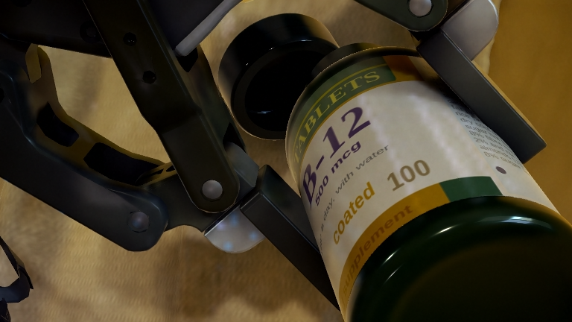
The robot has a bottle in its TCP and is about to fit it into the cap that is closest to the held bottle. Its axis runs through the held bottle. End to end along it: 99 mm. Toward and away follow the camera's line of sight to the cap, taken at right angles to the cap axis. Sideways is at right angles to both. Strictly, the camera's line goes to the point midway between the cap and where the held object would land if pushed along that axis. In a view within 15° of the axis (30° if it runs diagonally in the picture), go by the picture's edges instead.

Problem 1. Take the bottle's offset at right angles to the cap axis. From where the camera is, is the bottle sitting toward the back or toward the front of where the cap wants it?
front
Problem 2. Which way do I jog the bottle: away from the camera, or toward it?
away
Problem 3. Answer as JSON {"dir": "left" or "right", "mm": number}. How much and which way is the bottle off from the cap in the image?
{"dir": "right", "mm": 16.2}
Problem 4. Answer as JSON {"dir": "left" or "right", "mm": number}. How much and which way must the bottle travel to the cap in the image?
{"dir": "left", "mm": 16.2}
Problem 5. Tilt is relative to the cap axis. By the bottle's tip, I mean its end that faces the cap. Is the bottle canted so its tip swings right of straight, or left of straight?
Right
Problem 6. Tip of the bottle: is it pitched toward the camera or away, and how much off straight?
Away, 15°
